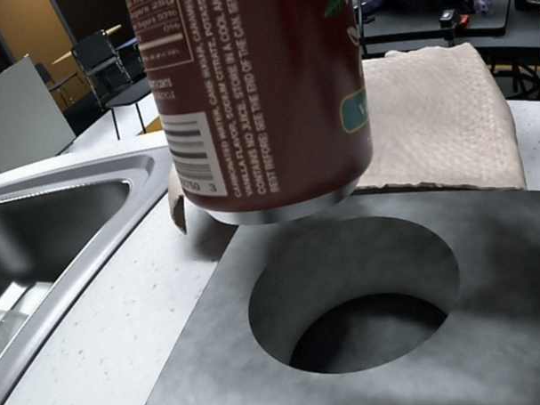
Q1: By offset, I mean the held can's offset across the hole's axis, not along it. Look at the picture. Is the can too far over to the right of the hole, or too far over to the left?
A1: left
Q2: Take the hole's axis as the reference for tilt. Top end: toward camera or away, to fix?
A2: toward
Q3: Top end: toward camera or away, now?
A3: away
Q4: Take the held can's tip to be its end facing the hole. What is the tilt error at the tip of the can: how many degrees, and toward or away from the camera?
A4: 7° toward the camera
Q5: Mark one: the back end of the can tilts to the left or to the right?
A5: right
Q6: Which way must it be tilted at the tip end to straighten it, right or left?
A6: right
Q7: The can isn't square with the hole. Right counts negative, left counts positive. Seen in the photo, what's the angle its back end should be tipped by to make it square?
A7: 8°
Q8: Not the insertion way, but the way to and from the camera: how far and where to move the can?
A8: 32.6 mm closer to the camera
